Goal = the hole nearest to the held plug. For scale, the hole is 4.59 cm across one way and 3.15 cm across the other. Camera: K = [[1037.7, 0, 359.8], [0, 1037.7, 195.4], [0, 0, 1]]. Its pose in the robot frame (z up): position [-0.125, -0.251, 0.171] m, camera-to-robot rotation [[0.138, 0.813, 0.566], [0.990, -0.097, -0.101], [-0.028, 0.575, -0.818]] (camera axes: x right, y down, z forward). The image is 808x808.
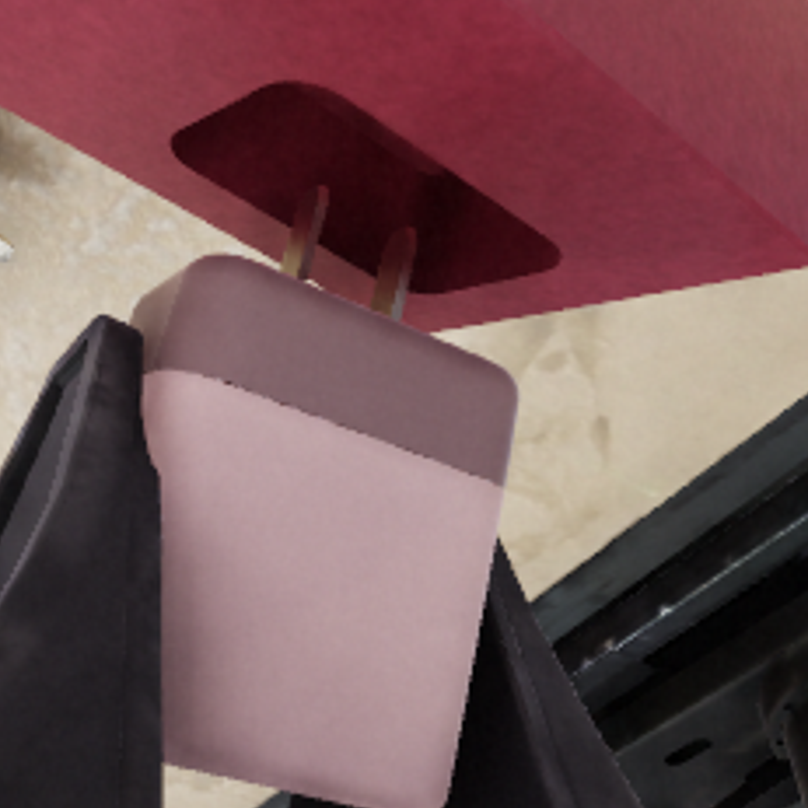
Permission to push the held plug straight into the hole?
Not yet. Twist the held plug 11° clockwise, as seen from its rear end. Then guide it straight in.

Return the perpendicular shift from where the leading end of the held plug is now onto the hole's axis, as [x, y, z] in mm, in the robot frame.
[0.3, 0.4, 0.0]

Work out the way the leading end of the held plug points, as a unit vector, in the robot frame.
[-0.43, 0.26, -0.87]

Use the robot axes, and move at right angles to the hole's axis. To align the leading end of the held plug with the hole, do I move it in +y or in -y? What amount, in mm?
0.4 mm +y

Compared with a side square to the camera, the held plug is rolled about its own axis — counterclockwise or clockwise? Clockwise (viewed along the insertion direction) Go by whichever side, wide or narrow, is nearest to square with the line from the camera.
Clockwise

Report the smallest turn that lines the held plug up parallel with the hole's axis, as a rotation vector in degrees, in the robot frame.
[0, -1, -1]

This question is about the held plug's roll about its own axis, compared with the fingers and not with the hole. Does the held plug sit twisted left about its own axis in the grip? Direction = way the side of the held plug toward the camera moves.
Yes
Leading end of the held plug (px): x=361, y=210
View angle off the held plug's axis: 65°
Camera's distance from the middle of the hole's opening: 12.8 cm
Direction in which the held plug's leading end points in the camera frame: [0.22, -0.87, 0.44]
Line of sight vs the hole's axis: 63°
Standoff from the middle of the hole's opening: 1.1 mm
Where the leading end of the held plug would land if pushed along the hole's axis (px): x=363, y=202
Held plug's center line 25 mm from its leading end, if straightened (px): x=308, y=402
